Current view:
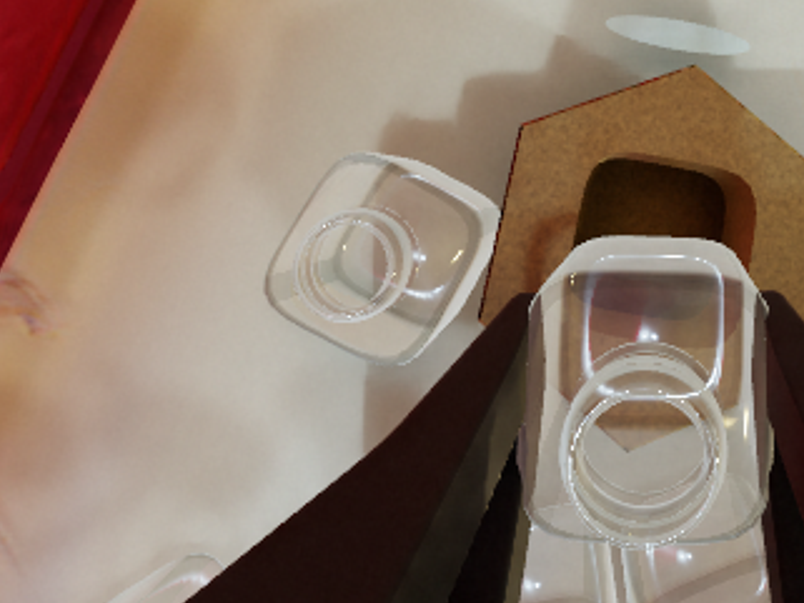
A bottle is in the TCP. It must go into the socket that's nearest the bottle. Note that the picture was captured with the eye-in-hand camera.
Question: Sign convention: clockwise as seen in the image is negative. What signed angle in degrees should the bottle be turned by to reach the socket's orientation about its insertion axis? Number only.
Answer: -9
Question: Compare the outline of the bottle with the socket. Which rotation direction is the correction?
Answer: Clockwise
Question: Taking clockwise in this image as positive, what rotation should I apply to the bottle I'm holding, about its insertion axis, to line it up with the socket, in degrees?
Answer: +9°
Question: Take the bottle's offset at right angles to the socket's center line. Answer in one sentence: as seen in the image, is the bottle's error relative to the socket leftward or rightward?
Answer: Its error is leftward.
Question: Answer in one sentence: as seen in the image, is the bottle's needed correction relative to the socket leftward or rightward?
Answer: Its needed correction is rightward.
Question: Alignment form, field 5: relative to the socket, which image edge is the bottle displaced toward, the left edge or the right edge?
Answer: Left edge
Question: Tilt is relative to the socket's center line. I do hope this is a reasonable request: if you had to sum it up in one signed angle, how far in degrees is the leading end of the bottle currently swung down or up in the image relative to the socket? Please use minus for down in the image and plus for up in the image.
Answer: +3°
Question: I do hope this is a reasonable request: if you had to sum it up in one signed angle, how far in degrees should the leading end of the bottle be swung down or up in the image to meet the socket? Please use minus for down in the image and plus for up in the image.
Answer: -3°
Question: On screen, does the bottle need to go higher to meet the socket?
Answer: Yes
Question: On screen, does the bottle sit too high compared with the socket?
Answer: No
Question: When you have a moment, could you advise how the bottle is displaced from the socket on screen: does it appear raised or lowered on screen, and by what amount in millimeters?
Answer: Lowered, 11.9 mm
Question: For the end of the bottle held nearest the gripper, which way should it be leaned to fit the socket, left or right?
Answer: right
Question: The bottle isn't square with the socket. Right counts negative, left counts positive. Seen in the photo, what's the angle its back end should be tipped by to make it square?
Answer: -6°
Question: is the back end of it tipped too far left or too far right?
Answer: left
